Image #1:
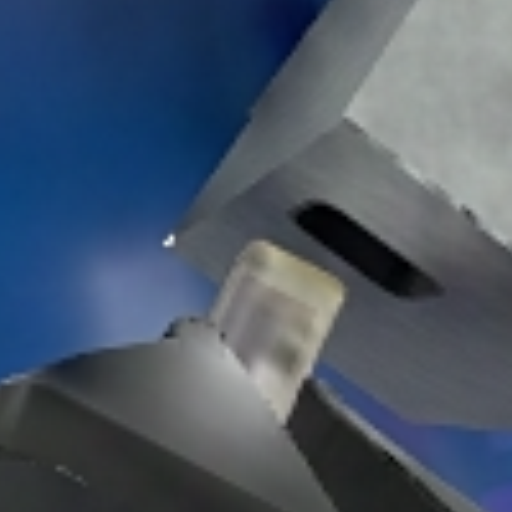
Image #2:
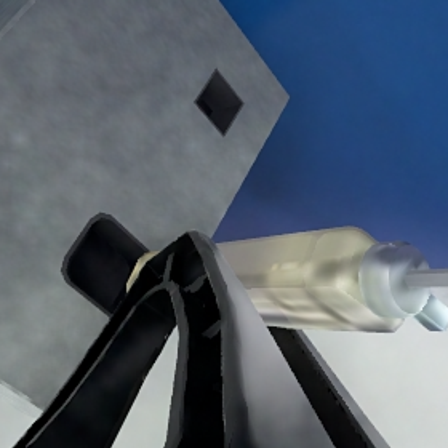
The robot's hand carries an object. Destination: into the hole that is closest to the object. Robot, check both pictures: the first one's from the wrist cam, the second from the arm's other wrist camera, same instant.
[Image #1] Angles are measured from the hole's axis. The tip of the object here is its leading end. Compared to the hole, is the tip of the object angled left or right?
Left.

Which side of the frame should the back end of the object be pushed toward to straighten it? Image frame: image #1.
Left

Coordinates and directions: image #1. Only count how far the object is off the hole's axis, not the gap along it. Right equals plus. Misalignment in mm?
-6.7 mm

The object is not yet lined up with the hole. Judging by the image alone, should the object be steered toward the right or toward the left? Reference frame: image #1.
Toward the right

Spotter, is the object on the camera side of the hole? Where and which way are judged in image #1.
Yes

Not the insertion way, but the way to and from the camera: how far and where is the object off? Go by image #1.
1.1 mm too close to the camera

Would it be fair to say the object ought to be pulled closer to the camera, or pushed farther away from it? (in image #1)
pushed
